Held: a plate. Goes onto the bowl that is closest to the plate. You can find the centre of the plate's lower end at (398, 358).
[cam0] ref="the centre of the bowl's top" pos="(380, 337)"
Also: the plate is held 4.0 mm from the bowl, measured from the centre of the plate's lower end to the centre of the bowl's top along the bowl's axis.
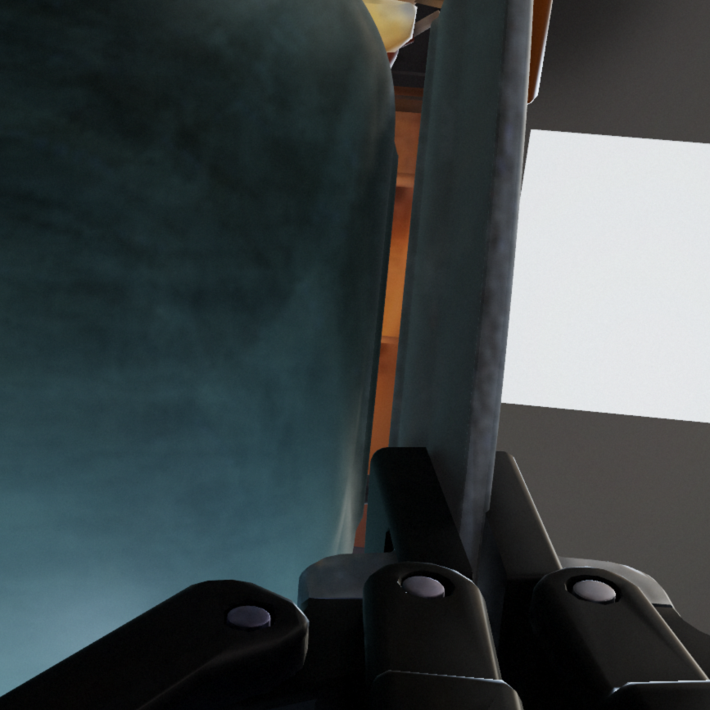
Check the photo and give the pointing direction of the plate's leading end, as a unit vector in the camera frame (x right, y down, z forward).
[-0.99, -0.10, 0.10]
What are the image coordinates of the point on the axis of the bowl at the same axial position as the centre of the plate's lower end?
(400, 339)
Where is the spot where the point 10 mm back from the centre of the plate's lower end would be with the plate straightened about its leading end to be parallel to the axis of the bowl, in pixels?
(450, 363)
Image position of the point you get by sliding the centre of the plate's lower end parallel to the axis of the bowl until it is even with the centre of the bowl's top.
(378, 356)
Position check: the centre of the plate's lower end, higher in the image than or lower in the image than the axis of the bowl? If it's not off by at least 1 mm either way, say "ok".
Lower
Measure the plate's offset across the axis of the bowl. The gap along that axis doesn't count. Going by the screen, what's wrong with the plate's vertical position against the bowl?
It's low
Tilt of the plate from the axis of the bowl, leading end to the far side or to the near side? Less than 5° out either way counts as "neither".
neither
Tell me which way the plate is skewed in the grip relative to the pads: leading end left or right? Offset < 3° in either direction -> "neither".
Left
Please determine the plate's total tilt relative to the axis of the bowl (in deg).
1°
